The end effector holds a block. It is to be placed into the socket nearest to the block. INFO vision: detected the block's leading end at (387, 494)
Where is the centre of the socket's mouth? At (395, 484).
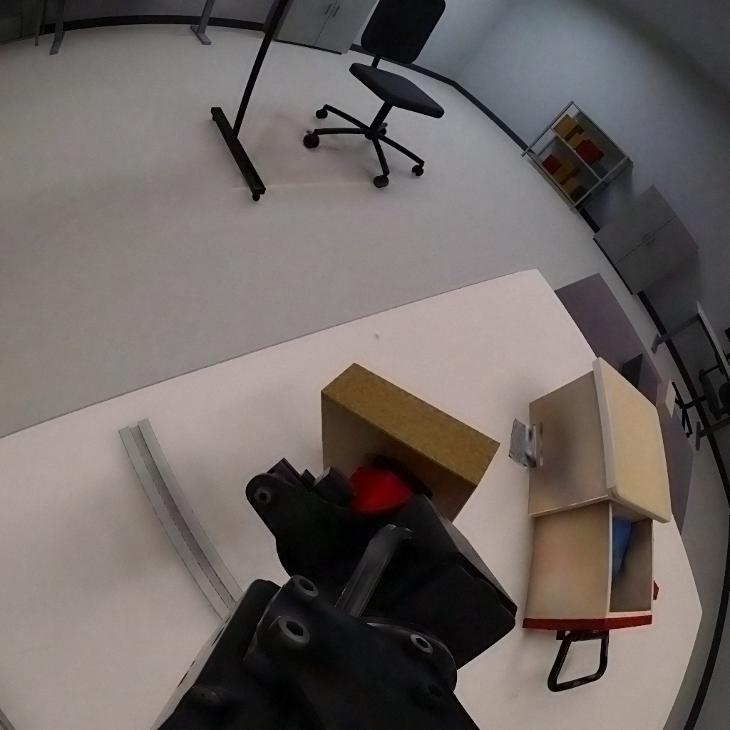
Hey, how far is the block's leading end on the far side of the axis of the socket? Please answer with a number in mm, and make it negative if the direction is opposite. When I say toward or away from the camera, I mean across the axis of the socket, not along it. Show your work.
Leading end at (387, 494), socket at (395, 484)
Gap along the axis ≈ 5.7 mm
Pushed straight in, it lands at (393, 486)
Its miss has a component of 2.8 px away from the camera
Scale that way ≈ 0.88 px/mm
Offset = 2.8 / 0.88 = 3.2 mm
=> 3.2
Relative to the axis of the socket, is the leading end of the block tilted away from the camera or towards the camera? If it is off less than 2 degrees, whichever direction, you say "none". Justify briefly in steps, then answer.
If it were straight, the block would be seen about 64° from end-on
It's seen about 59° from end-on
Its rear end leans 64 - 59 = 5° towards the camera, so its leading end points away from the camera
=> away
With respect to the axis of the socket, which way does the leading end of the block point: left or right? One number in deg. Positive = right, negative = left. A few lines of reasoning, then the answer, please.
Leading end at (387, 494)
10 mm back along its center line: (377, 507)
If it were straight, that would be at (376, 507)
The difference has a component of 0.3 px right
At about 1.95 px/mm, that's 0.3 / 1.95 = 0.2 mm
Its rear end leans asin(0.2 / 10) = 1° that way, so its leading end points left
=> -1
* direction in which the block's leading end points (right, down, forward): [0.56, -0.47, 0.68]
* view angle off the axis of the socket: 62 degrees
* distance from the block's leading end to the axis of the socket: 3.1 mm
